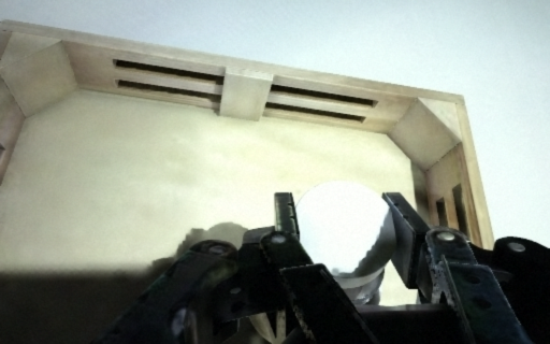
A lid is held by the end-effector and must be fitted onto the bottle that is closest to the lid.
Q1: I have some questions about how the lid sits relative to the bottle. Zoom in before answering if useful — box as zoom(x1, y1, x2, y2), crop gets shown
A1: zoom(240, 140, 420, 320)
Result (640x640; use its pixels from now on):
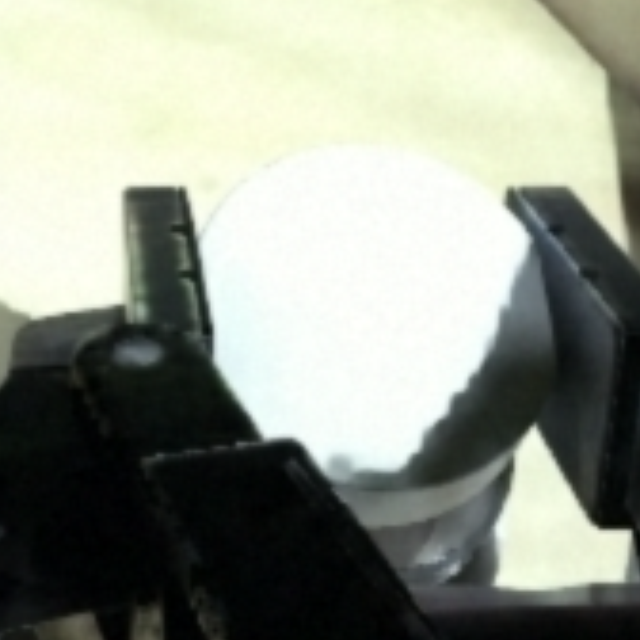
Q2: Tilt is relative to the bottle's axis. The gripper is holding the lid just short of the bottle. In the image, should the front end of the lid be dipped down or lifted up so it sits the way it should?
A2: up
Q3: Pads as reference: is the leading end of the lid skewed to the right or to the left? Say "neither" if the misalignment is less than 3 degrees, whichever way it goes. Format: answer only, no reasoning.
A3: neither
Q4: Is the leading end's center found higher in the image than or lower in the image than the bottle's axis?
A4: Higher
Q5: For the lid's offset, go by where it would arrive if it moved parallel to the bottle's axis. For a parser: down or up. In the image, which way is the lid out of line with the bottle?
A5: up
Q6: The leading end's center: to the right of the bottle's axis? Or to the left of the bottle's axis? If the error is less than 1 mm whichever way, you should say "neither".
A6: Left
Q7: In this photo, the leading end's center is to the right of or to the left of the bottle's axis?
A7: Left
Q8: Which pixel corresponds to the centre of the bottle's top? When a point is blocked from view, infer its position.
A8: (375, 427)
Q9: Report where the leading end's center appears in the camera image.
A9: (356, 346)
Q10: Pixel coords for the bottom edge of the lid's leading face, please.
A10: (372, 527)
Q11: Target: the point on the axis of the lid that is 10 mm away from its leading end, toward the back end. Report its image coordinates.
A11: (371, 310)
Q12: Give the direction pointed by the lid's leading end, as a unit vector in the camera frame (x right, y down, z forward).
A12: [-0.02, 0.52, 0.86]
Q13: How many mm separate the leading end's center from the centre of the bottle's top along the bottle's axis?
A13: 8.4 mm
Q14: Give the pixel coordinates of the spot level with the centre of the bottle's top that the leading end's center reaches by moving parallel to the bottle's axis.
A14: (331, 367)
